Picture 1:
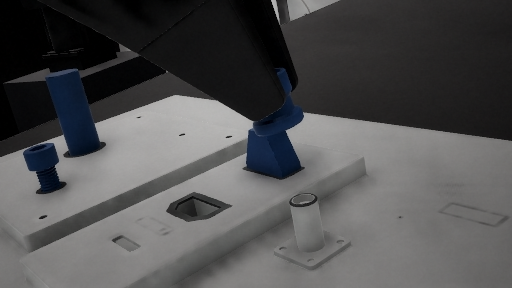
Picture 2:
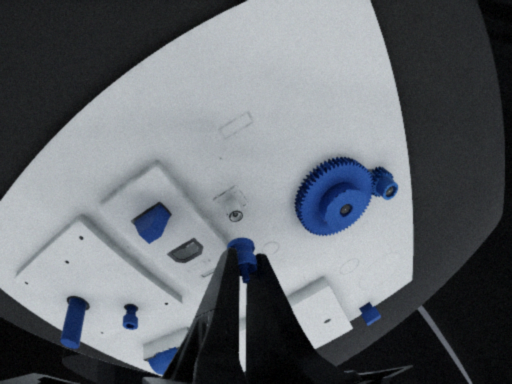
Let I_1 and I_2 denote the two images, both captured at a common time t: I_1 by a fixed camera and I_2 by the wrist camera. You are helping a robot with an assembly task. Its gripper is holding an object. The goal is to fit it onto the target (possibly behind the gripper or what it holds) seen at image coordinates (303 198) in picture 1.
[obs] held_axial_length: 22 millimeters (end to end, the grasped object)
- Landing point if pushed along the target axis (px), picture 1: (293, 197)
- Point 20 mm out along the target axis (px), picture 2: (243, 238)
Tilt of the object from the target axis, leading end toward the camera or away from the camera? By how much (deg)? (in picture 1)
Toward, 3 degrees
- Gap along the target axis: 22.8 mm
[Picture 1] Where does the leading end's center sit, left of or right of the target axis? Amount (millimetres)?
Left, 2.8 mm
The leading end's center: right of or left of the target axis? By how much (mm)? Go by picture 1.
Left, 2.8 mm
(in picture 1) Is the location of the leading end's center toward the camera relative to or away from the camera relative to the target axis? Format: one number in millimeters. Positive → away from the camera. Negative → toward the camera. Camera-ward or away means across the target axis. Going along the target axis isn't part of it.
1.9
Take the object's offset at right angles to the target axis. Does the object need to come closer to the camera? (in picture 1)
Yes.
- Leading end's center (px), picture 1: (280, 126)
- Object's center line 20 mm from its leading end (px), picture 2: (245, 277)
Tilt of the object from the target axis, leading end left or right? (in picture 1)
Right
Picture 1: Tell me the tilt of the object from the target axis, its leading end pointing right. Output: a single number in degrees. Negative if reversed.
10
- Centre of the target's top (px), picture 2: (236, 216)
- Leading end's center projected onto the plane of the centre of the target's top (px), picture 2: (232, 220)
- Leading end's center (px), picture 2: (240, 245)
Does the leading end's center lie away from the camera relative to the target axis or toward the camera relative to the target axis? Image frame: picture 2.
Away
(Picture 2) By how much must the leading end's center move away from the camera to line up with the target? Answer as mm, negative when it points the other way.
-1.8
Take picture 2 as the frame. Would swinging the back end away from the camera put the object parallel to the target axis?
No
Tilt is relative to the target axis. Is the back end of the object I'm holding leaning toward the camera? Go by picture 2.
No.
